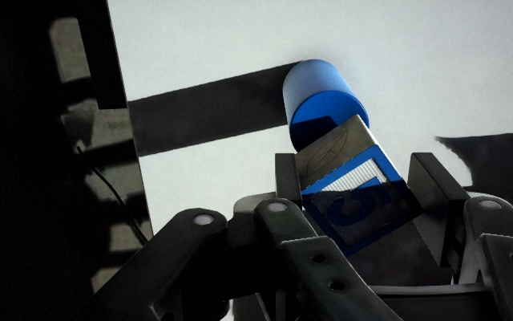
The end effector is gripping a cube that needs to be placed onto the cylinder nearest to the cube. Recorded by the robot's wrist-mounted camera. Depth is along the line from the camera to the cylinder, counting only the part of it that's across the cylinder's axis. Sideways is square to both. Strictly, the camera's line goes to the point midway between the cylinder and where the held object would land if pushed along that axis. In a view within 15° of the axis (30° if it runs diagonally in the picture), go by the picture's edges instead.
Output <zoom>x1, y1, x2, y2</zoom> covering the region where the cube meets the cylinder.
<zoom>190, 30, 440, 280</zoom>
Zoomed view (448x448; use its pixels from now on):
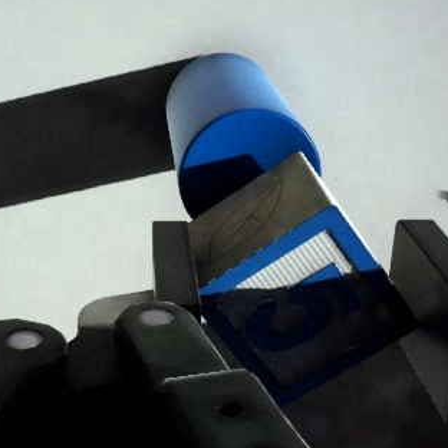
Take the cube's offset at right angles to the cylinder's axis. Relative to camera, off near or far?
Far
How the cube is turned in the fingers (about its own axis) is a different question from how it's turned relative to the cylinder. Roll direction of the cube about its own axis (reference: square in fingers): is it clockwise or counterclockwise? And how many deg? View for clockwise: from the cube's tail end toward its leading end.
Counterclockwise, 36 degrees
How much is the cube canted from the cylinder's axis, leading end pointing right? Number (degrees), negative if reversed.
-1
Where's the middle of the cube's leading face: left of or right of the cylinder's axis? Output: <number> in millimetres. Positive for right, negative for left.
0.4
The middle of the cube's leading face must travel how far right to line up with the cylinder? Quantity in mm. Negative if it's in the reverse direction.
-0.4
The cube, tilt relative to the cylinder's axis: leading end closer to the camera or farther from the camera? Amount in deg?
Closer, 1 degree
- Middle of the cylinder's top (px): (249, 179)
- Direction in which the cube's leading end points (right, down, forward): [0.00, -0.39, 0.92]
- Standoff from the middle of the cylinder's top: 5.3 mm
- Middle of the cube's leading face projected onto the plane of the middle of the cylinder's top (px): (272, 234)
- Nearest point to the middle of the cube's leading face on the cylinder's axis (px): (253, 188)
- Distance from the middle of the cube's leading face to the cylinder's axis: 13.3 mm
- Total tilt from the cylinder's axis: 1 degree
